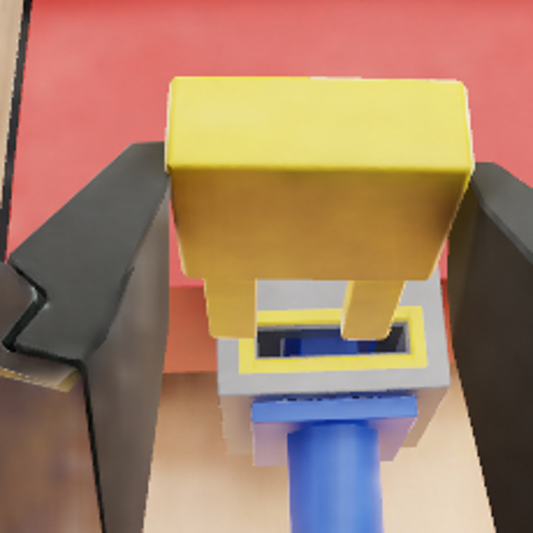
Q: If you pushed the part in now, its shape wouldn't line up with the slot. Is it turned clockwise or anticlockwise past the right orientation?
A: It's turned clockwise past it.
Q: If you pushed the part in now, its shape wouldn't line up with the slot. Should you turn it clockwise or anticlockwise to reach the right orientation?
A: Turn it anticlockwise.
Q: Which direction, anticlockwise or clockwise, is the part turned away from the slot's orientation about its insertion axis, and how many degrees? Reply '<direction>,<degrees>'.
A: clockwise,2
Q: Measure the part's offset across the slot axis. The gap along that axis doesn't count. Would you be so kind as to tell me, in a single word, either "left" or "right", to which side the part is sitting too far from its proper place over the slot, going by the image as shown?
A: left
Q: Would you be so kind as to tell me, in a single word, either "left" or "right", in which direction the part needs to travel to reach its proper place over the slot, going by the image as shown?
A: right
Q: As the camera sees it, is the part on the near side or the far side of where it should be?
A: the near side
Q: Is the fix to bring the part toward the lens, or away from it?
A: Away from the lens, 11.1 mm.
